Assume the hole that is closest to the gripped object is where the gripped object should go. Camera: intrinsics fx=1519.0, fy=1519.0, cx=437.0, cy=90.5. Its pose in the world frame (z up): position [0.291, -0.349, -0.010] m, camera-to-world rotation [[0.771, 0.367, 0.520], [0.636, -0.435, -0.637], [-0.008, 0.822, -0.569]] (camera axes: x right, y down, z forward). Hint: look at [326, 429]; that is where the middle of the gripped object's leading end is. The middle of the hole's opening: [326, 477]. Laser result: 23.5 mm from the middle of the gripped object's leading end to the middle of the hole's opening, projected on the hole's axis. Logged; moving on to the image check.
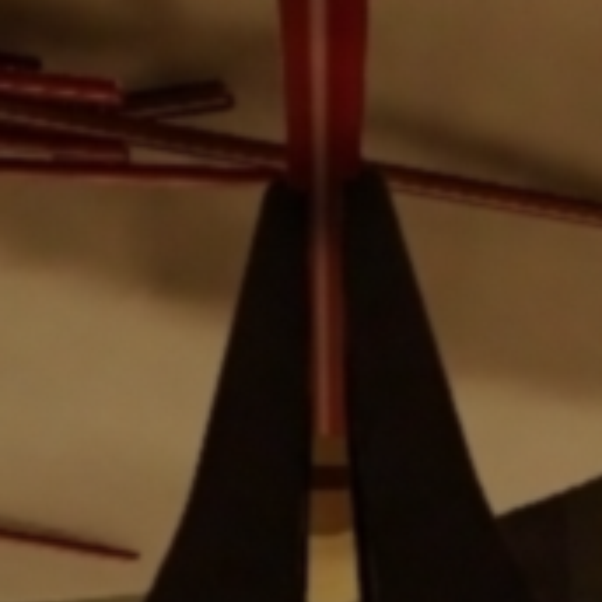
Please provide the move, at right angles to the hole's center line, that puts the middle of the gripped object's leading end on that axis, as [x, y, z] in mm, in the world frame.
[-0.3, -0.2, -1.9]
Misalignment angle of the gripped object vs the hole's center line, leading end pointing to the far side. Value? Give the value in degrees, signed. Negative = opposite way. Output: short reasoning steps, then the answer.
Leading end at [326, 429]
50 mm back along its center line: [325, 320]
If it were straight, that would be at [322, 254]
The difference has a component of 63.6 px to the near side
At about 8.25 px/mm, that's 63.6 / 8.25 = 7.7 mm
Its back end leans asin(7.7 / 50) = 9° that way, so its leading end points to the far side
Answer: +9
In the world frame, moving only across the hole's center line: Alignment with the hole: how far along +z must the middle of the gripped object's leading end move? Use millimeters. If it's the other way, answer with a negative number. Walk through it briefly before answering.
Move right ≈ -0.2 mm, along [0.80, 0.59, -0.07]
Move to the far side ≈ 1.9 mm, along [-0.06, -0.04, -1.00]
z: -0.2 × -0.07 + 1.9 × -1.0 = -1.9 mm
Answer: -1.9
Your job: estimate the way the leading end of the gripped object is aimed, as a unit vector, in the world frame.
[0.58, -0.80, -0.15]
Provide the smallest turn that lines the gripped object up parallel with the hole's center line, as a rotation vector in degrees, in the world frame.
[-7, -5, 1]
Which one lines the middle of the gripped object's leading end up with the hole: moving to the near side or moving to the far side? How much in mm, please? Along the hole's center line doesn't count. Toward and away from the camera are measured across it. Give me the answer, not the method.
1.9 mm to the far side
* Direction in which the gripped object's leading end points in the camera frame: [-0.06, 0.43, 0.90]
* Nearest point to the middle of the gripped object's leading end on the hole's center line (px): [324, 416]
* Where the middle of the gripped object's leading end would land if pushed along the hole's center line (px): [327, 490]
